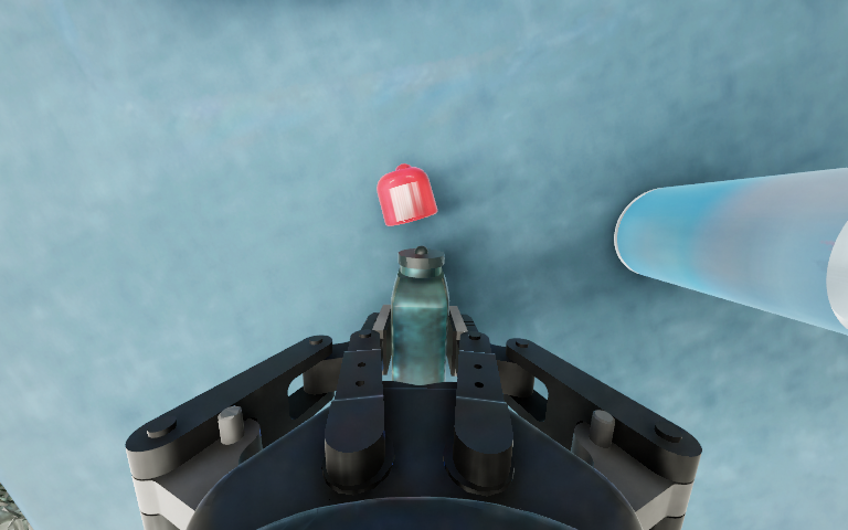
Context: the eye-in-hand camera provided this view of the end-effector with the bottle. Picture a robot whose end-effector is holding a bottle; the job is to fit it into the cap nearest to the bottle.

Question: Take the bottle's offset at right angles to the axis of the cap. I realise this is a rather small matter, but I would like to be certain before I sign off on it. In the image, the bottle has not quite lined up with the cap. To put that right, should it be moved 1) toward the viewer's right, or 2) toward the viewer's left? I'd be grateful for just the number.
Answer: 2
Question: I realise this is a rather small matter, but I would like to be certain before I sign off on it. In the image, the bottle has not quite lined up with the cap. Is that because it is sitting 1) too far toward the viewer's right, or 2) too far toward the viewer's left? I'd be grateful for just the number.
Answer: 1
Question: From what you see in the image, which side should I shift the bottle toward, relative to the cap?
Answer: The left
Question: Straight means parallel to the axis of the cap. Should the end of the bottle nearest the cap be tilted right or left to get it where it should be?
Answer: left
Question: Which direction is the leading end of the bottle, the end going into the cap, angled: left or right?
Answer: right
